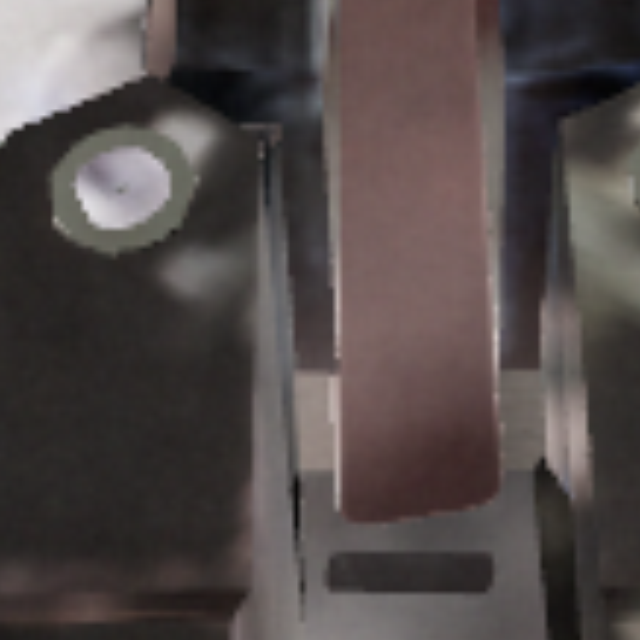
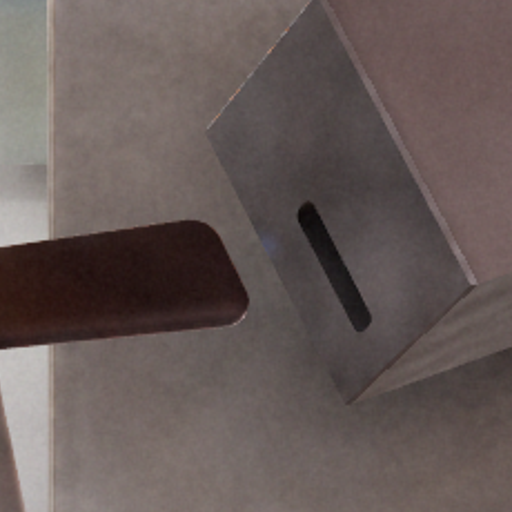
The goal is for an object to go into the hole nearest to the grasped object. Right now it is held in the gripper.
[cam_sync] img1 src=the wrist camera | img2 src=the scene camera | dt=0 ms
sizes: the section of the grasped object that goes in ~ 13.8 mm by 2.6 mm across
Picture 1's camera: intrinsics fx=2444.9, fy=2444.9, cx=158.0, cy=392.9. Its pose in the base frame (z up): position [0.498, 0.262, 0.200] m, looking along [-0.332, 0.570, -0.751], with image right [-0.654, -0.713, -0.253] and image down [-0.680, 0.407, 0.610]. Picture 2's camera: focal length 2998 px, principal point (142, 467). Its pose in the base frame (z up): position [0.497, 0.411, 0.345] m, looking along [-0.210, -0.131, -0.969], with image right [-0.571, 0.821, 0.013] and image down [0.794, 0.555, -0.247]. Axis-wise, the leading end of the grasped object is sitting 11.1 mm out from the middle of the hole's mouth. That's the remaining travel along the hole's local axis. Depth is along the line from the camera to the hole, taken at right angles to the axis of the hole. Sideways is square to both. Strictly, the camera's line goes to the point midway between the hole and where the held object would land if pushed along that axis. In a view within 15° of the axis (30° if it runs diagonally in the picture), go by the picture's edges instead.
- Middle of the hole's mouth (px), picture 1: (409, 572)
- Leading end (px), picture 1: (419, 508)
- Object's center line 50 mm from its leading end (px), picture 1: (405, 138)
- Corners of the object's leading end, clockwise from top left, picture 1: (341, 506), (492, 482), (498, 509), (346, 533)
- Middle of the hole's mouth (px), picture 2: (333, 266)
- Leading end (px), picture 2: (232, 269)
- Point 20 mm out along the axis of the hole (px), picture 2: (179, 317)
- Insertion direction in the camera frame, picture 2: [0.82, -0.29, 0.49]
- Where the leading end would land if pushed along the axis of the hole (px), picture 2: (316, 242)
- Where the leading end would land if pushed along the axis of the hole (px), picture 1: (447, 565)

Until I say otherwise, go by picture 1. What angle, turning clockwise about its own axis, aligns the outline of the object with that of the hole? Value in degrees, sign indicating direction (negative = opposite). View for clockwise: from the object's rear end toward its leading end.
16

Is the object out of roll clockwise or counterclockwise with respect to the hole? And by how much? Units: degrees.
Counterclockwise, 16°

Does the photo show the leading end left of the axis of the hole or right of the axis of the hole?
Right

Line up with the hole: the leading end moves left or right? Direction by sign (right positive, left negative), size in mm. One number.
-3.3

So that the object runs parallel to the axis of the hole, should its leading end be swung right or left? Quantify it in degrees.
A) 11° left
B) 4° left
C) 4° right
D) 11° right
D

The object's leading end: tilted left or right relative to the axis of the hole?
Left

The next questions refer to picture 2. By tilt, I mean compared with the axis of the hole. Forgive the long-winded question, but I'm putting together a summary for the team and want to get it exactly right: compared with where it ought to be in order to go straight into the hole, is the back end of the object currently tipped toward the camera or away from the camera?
Away

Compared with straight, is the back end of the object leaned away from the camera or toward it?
Away from the camera

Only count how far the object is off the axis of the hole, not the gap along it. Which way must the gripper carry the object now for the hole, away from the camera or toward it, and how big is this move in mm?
Toward the camera, 1.6 mm.

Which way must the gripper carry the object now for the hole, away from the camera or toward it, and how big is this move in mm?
Toward the camera, 1.6 mm.
